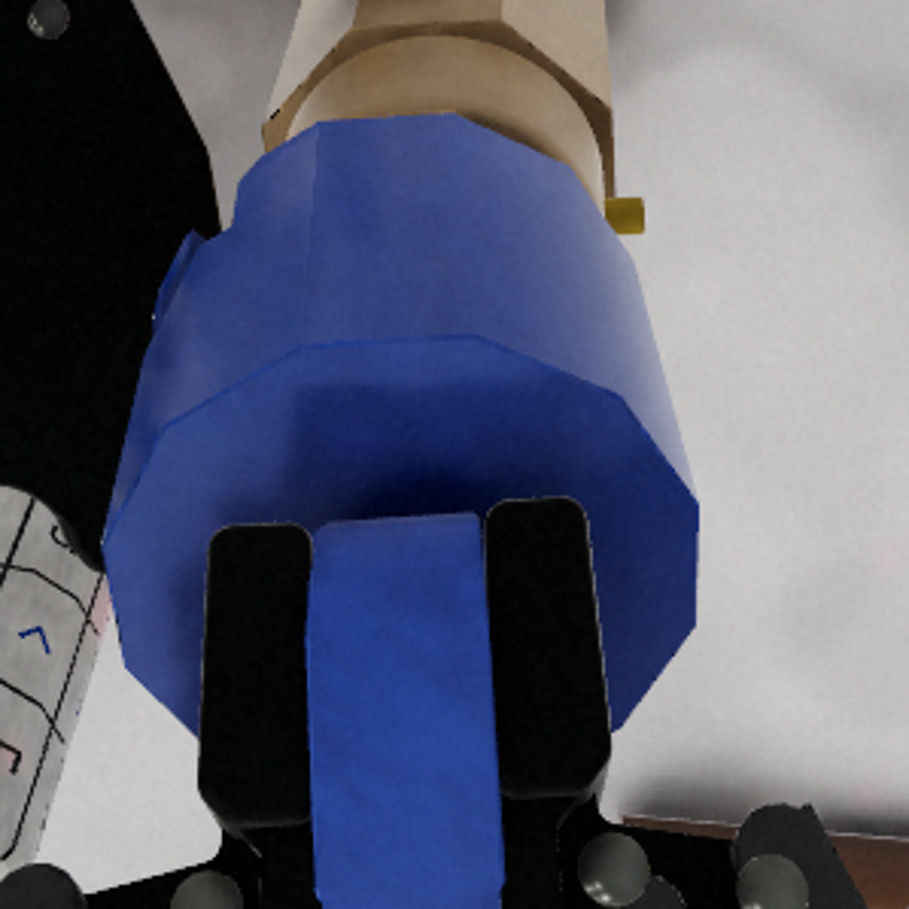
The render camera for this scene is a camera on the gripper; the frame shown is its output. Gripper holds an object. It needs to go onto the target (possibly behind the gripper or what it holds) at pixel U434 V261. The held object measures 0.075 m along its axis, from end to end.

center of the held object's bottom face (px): (402, 328)
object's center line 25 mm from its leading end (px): (405, 472)
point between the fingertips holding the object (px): (401, 547)
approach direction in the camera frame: [0.01, -0.51, 0.86]
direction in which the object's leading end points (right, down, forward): [-0.07, -0.48, 0.87]
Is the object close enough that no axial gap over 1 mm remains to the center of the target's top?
no
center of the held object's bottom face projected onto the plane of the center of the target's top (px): (412, 245)
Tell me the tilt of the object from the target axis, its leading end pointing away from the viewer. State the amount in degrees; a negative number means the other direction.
3
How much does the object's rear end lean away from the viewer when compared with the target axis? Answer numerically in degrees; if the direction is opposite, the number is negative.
-3
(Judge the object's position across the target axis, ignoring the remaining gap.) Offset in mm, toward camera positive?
1.7 mm
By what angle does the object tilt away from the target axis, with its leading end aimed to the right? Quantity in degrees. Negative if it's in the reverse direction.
-4
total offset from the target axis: 3.1 mm
